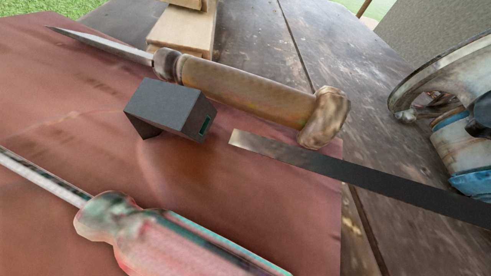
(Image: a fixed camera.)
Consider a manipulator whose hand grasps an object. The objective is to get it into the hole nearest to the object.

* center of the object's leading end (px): [231, 135]
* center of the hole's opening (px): [204, 125]
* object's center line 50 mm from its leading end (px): [335, 168]
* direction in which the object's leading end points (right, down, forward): [-0.92, -0.29, 0.28]
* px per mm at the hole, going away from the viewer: 1.1
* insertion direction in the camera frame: [-0.91, -0.29, 0.31]
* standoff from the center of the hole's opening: 15.6 mm
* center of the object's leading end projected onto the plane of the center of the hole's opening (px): [206, 127]
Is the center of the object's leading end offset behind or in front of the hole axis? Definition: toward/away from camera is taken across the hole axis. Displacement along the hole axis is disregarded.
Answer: behind
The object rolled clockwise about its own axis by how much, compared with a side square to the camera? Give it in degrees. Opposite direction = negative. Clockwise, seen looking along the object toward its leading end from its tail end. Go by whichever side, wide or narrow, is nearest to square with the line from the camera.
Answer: 8
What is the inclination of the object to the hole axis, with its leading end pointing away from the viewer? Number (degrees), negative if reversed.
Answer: -2
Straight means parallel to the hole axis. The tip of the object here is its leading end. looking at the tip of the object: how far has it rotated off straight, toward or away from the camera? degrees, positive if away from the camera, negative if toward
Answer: -2°
